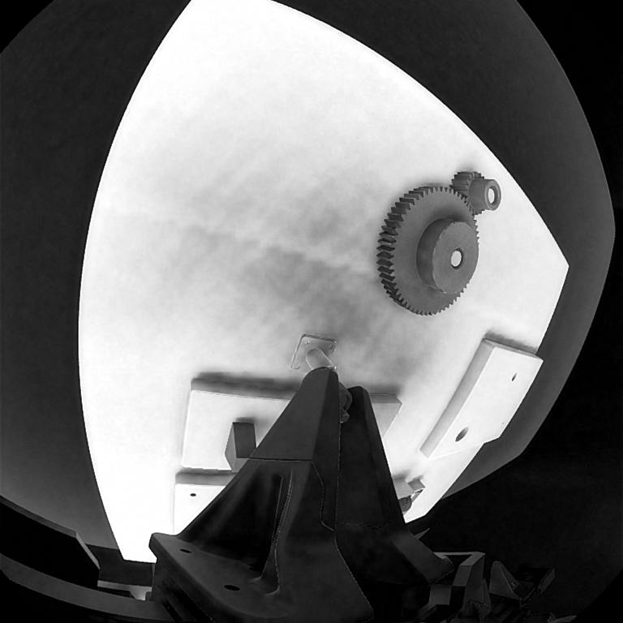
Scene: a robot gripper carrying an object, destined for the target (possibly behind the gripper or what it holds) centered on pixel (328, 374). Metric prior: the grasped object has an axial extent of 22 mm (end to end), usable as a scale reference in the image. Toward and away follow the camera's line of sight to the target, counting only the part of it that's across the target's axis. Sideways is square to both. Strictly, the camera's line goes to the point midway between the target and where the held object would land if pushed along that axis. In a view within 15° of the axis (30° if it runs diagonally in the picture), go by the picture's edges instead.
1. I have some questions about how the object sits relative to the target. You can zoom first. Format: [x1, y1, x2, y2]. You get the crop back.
[270, 350, 370, 450]
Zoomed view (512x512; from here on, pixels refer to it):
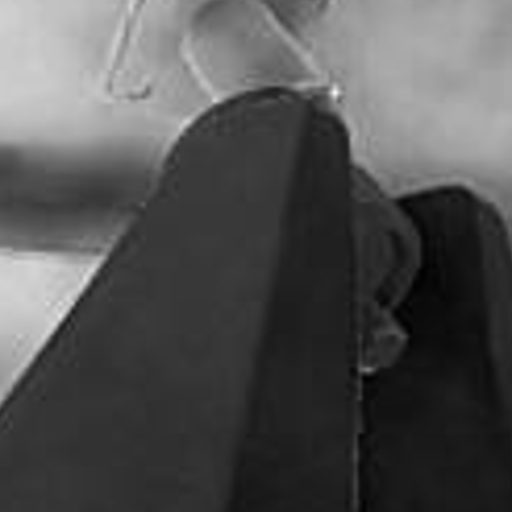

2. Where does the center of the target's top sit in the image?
(298, 128)

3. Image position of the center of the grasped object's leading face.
(248, 165)

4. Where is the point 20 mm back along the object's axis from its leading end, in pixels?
(366, 331)

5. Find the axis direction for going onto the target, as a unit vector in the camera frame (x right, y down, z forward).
[-0.36, -0.35, 0.86]

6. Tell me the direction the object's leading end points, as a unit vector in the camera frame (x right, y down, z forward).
[-0.36, -0.35, 0.86]

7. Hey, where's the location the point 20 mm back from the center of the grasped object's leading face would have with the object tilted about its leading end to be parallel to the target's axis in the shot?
(366, 331)

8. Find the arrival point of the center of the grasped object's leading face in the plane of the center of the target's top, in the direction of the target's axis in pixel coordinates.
(233, 143)

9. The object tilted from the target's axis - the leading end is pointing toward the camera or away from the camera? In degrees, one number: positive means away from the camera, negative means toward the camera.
0

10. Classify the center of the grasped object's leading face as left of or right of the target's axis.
left
